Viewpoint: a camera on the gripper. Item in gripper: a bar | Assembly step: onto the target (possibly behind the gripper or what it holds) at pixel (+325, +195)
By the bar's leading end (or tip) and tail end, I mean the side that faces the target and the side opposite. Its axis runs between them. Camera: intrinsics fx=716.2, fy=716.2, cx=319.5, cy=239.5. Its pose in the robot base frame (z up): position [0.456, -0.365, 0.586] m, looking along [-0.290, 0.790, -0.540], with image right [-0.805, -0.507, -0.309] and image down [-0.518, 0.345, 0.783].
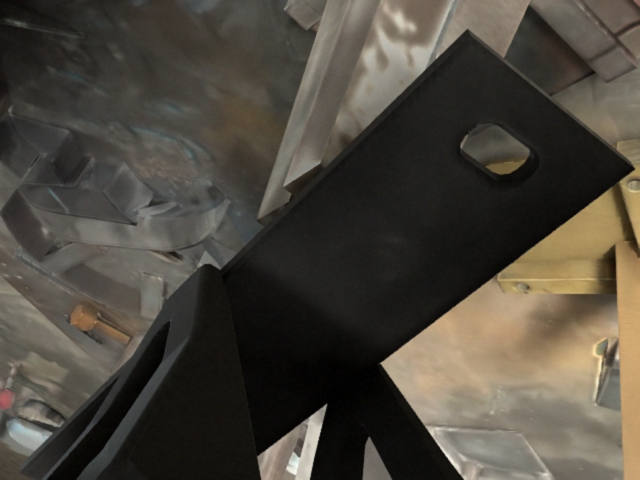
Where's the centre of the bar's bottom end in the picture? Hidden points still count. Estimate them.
[273, 335]
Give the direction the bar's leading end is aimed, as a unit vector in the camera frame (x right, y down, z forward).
[-0.02, -0.63, 0.78]
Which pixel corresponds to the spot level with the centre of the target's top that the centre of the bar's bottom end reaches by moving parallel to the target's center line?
[326, 203]
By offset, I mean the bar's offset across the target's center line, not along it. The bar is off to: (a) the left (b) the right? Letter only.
b
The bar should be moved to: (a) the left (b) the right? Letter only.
a
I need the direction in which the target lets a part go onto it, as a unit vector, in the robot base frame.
[0.00, 0.00, -1.00]
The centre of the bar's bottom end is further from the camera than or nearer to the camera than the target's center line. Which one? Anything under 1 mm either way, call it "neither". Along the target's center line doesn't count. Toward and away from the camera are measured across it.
Further
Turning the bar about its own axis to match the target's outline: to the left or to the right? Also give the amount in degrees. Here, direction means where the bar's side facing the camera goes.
0°
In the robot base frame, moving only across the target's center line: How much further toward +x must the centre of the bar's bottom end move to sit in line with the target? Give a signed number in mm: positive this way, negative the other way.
2.0
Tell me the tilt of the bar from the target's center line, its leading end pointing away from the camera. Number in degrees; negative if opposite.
21
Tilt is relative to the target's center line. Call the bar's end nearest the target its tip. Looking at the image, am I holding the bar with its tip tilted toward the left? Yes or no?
Yes
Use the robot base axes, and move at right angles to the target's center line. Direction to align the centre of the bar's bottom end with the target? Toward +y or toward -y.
-y
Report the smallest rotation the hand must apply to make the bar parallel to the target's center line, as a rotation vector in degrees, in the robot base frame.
[-24, 7, 0]
